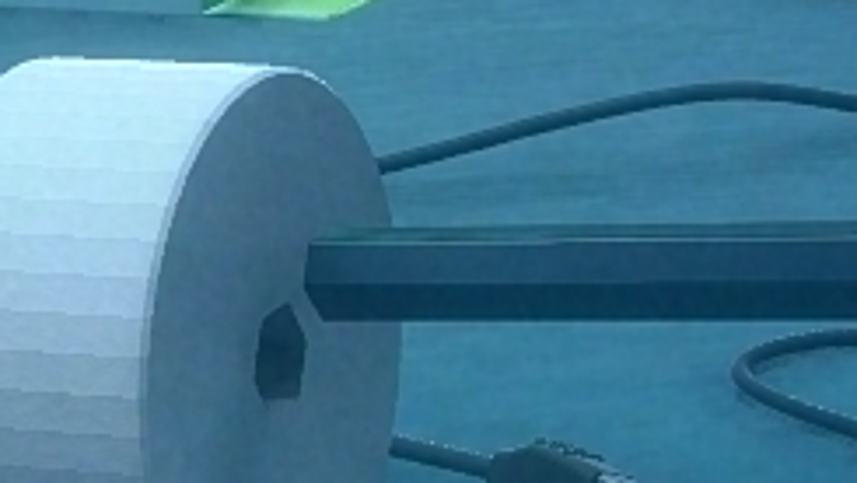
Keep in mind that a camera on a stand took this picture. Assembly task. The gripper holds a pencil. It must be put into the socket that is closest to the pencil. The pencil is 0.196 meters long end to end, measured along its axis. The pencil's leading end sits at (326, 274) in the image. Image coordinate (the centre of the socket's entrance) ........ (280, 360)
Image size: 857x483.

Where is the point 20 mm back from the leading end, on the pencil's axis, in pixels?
(521, 273)
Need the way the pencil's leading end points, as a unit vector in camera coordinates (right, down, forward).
[-0.83, 0.00, 0.56]
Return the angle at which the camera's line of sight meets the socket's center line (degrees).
64
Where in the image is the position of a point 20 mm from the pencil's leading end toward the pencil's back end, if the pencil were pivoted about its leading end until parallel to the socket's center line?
(535, 286)
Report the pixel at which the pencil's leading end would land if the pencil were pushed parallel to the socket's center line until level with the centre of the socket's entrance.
(273, 271)
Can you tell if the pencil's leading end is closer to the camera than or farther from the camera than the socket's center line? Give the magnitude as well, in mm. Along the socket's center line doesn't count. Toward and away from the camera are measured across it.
2.5 mm closer
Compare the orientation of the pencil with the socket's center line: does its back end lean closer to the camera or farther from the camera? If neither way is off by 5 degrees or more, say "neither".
closer
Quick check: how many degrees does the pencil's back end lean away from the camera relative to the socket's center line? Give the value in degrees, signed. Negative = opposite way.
-7
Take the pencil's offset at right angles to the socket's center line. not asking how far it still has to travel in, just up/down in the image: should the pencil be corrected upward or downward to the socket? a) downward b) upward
a
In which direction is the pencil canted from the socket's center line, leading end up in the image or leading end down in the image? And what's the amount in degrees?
3 degrees down
